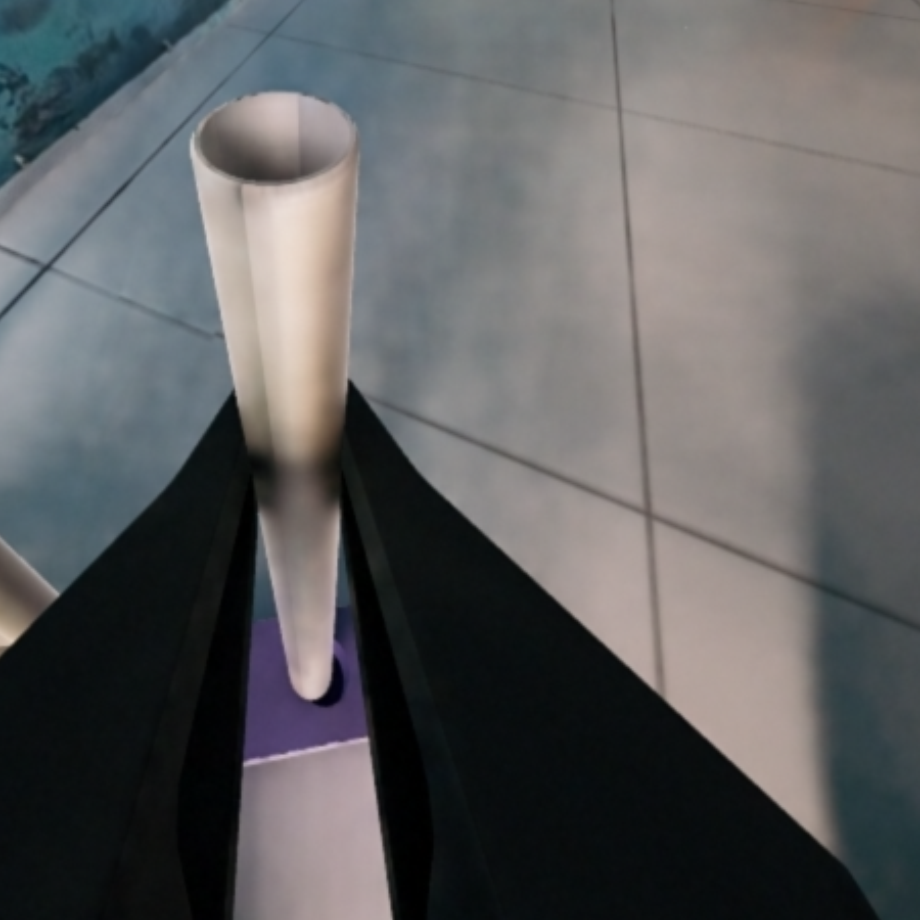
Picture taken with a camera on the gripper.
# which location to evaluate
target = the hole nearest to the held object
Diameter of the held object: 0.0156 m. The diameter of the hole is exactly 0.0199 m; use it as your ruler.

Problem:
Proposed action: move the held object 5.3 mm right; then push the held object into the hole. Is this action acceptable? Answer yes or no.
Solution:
No. Tilt the held object's top 3° right and 3° down in the image, pivoting on its leading end. Then make that move, and push it straight in.
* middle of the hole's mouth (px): (323, 669)
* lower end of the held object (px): (310, 670)
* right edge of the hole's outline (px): (349, 669)
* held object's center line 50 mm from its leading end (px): (308, 638)
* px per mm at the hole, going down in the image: 3.6
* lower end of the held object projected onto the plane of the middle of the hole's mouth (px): (309, 672)
